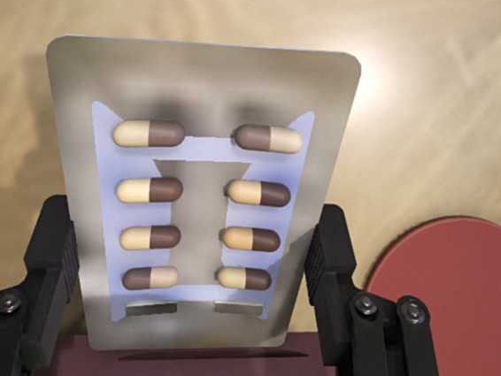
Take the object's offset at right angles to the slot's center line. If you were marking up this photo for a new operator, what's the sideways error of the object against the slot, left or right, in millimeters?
Left, 9 mm
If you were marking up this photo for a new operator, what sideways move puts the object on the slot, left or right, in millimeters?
Right, 9 mm
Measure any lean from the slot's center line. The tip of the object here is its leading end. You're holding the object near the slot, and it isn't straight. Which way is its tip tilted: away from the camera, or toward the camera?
away
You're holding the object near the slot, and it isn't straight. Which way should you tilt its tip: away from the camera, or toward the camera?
toward
